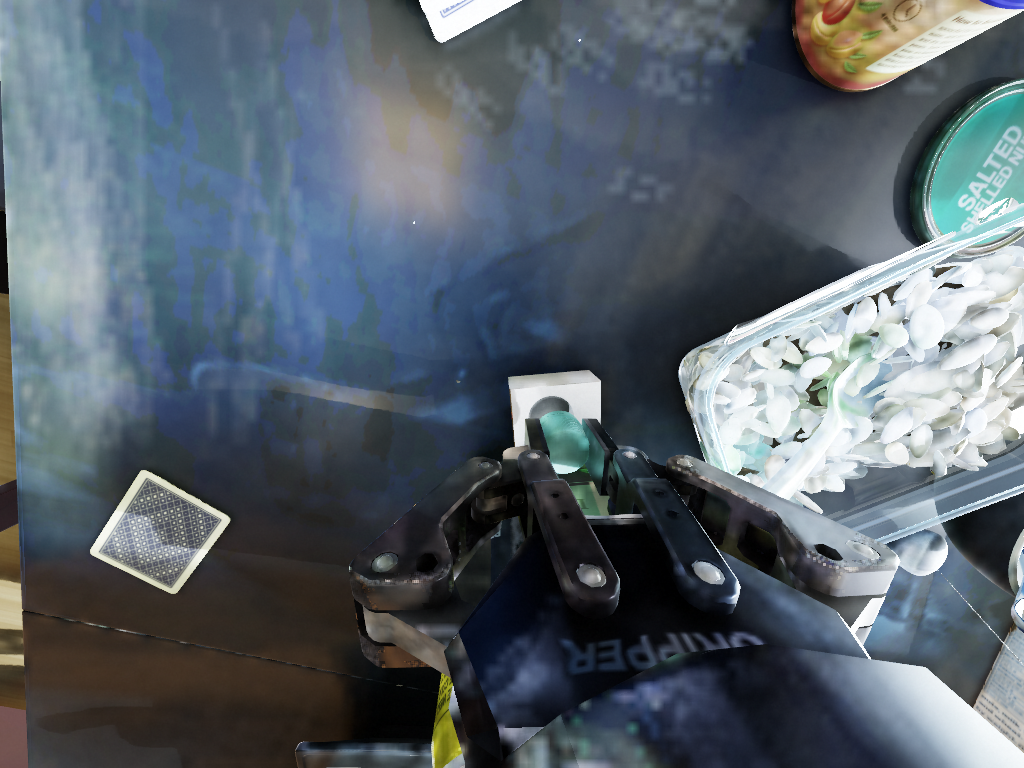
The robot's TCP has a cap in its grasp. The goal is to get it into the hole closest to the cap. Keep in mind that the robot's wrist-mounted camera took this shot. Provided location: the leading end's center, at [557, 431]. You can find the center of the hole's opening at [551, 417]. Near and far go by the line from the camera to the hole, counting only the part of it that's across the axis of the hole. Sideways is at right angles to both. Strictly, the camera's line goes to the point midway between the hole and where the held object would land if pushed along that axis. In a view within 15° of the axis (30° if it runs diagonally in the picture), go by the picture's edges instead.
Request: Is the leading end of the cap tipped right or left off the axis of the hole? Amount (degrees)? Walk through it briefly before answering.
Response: Leading end at [557, 431]
20 mm back along its center line: [564, 452]
If it were straight, that would be at [564, 448]
The difference has a component of 1.6 px left
At about 2.08 px/mm, that's 1.6 / 2.08 = 0.8 mm
Its back end leans asin(0.8 / 20) = 2° that way, so its leading end points right
So: Right, 2°

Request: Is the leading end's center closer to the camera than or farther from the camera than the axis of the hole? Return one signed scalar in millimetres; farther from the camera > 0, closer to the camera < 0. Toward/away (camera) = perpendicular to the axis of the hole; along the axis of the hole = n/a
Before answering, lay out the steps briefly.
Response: Leading end at [557, 431], hole at [551, 417]
Gap along the axis ≈ 16.2 mm
Pushed straight in, it lands at [552, 419]
Its miss has a component of 2.4 px farther from the camera
Scale that way ≈ 1.57 px/mm
Offset = 2.4 / 1.57 = 1.5 mm
So: 1.5

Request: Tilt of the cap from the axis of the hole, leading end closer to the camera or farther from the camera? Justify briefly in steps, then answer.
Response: Leading end at [557, 431]
20 mm back along its center line: [564, 452]
If it were straight, that would be at [564, 448]
The difference has a component of 3.0 px farther from the camera
At about 1.85 px/mm, that's 3.0 / 1.85 = 1.6 mm
Its back end leans asin(1.6 / 20) = 5° that way, so its leading end points closer to the camera
So: Closer

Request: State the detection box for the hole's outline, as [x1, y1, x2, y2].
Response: [528, 395, 573, 438]

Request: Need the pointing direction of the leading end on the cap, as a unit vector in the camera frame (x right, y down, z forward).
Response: [-0.04, -0.37, 0.93]
